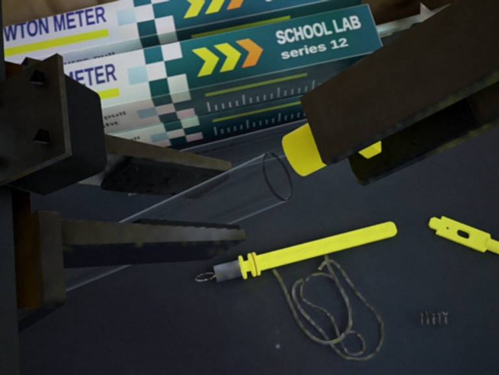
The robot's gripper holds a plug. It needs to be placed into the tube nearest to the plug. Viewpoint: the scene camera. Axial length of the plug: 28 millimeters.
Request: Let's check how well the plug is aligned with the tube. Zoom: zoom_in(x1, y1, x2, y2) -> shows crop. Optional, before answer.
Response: zoom_in(230, 100, 360, 230)
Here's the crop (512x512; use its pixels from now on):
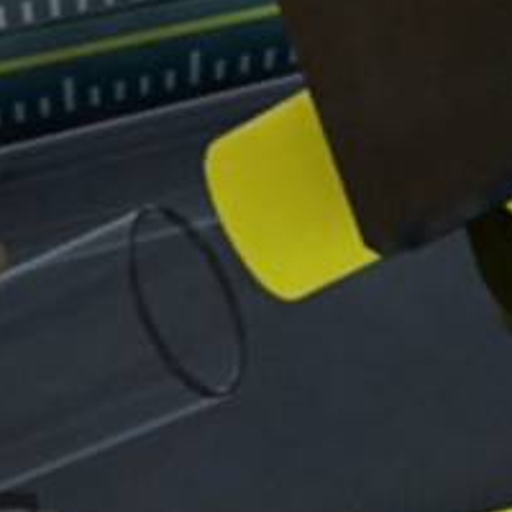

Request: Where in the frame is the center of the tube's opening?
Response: x=191, y=300

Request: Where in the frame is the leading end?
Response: x=252, y=221

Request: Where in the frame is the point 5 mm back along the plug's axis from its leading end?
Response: x=298, y=197

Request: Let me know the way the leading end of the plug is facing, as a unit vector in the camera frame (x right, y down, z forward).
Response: [-0.81, 0.42, 0.41]

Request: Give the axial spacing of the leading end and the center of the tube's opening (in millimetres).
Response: 7.0 mm

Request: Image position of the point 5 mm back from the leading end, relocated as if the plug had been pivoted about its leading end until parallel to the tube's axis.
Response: x=298, y=200

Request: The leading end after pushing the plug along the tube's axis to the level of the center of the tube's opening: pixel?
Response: x=188, y=250

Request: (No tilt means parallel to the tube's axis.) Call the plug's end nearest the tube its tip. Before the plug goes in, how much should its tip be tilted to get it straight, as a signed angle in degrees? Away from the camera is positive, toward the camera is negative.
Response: +5°

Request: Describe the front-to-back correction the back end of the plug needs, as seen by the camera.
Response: Leaning toward the camera

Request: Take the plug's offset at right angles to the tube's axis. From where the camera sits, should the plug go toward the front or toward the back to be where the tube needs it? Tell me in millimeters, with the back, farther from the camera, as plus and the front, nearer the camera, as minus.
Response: -3.8 mm

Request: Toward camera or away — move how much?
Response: 3.8 mm toward the camera.

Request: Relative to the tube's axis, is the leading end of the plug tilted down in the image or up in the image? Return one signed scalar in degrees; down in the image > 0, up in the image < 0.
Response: 3

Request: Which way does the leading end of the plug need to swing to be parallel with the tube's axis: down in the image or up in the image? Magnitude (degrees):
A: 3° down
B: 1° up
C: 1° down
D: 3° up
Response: D

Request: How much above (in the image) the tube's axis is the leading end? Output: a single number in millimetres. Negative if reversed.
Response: 4.3

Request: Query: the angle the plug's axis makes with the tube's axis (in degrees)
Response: 6°
